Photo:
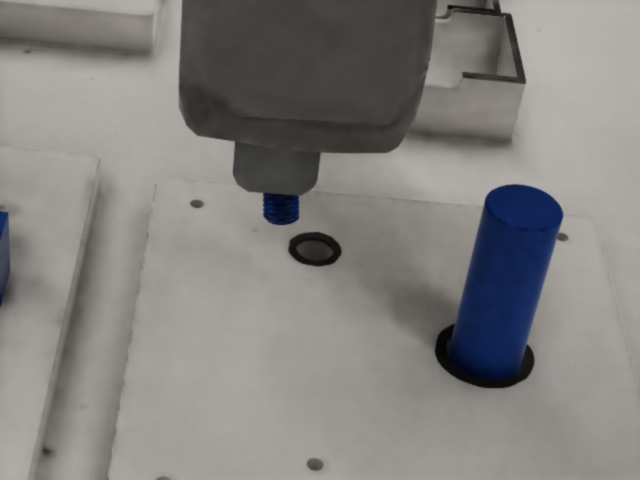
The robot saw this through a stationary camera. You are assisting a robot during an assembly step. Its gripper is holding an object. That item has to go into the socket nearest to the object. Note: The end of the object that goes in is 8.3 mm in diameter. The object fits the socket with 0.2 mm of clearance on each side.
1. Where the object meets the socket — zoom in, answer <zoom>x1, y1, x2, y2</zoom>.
<zoom>180, 130, 390, 340</zoom>
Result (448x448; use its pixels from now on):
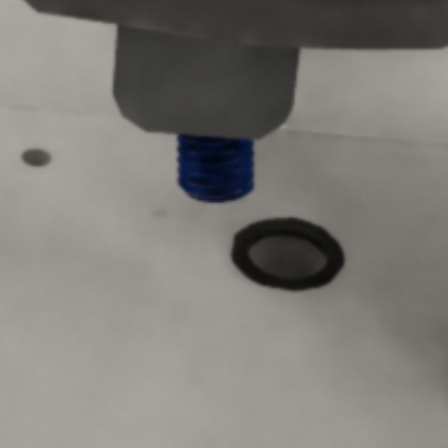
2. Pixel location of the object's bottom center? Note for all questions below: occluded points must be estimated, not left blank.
(216,185)
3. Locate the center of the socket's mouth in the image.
(287,253)
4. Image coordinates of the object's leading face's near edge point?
(212,204)
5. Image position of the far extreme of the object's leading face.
(219,166)
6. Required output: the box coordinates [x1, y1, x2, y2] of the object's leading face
[177, 167, 254, 203]
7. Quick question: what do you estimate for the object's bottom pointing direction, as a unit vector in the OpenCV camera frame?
[0.01, 0.87, 0.50]
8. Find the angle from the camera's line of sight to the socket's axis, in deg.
52
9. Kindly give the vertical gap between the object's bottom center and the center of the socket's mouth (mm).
10
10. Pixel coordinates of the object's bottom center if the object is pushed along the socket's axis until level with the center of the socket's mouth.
(207,258)
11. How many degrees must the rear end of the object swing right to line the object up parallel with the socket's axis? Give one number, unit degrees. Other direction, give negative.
7
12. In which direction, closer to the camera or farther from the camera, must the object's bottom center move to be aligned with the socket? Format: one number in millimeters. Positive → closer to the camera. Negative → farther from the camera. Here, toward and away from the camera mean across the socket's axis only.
-3
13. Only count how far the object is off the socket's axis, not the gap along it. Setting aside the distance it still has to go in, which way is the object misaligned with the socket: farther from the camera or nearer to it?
Nearer
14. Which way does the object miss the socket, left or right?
left
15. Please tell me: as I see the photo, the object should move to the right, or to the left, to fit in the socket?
To the right
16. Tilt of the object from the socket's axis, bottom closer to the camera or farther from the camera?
closer
